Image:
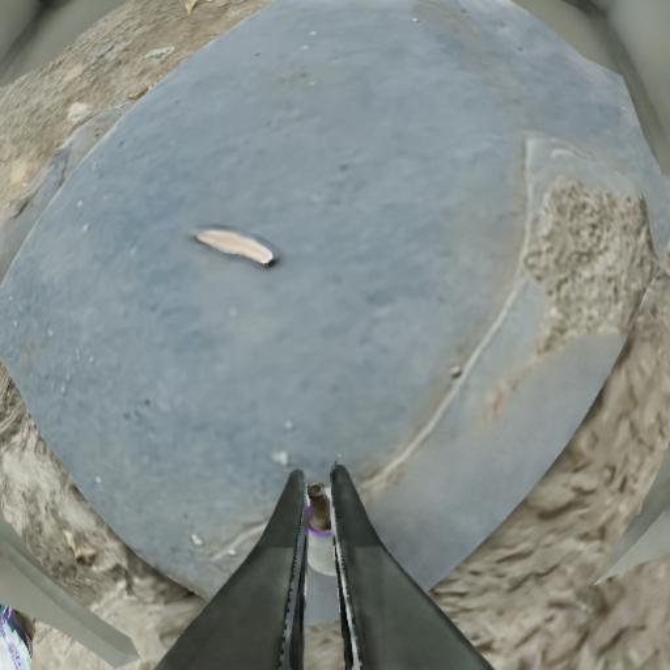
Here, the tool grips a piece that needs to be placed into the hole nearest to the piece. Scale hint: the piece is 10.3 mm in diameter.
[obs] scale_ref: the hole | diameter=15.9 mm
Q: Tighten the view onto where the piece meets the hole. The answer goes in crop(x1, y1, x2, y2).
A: crop(270, 470, 410, 610)
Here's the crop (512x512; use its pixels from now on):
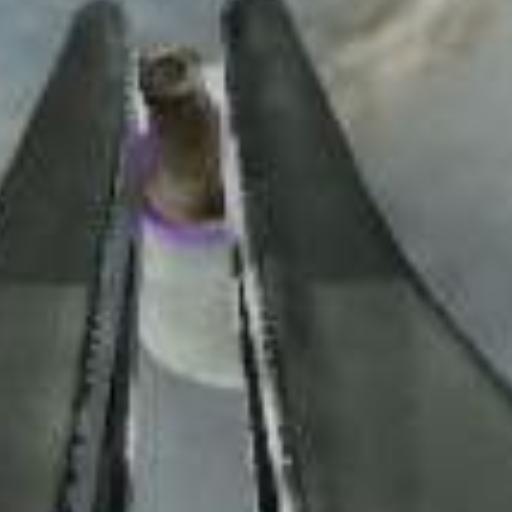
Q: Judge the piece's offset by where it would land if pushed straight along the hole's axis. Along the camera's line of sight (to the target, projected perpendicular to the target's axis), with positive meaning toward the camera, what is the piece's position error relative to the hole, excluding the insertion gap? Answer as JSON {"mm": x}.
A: {"mm": 8.3}
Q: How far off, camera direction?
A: 8.3 mm too close to the camera.
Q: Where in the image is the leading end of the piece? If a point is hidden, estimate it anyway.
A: (201,185)
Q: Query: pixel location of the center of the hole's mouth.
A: (198,169)
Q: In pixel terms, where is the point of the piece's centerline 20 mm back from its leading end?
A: (171,81)
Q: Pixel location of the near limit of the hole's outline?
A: (217,231)
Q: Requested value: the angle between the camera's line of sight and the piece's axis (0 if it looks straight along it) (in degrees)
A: 28°
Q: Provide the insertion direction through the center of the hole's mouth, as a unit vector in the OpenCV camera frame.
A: [0.11, 0.84, 0.54]
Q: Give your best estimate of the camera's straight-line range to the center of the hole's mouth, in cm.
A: 14.0 cm
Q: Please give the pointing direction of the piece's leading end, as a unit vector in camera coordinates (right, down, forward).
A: [0.10, 0.84, 0.53]
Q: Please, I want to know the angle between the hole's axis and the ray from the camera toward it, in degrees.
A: 28°
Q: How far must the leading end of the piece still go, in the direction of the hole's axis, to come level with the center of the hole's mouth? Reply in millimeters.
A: 11.9 mm
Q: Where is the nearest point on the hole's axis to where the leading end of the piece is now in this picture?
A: (183,116)
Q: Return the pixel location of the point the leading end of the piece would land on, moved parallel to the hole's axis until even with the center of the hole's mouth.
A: (216,234)
